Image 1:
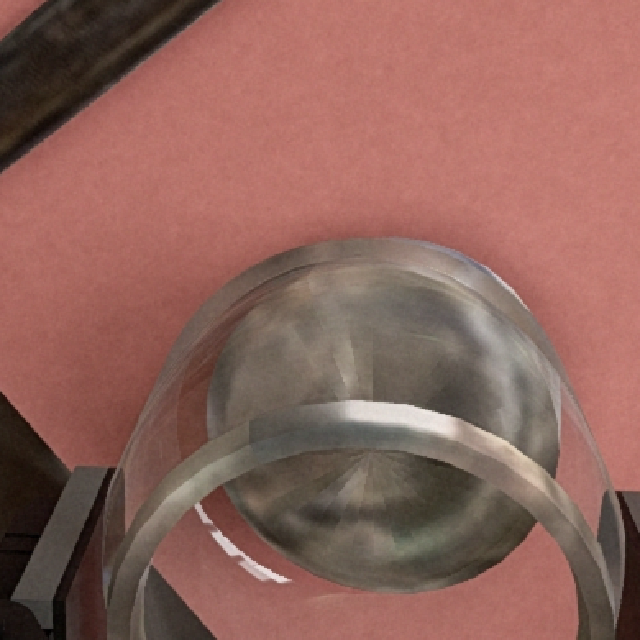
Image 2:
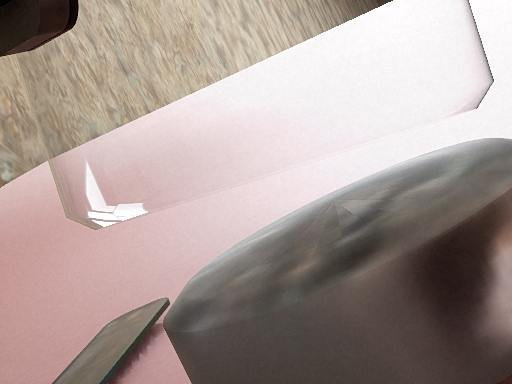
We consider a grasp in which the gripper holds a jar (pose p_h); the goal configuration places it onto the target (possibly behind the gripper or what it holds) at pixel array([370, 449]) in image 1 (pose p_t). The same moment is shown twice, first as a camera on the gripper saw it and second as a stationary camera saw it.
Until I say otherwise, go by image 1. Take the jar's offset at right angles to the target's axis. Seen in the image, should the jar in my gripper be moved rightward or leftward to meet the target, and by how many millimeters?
Rightward, 2.5 mm
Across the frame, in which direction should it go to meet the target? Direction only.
right
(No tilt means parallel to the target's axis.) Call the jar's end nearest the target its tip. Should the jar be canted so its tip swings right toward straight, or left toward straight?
Right
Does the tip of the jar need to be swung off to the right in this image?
Yes.
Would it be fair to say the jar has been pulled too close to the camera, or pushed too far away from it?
pulled
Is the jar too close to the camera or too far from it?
Too close
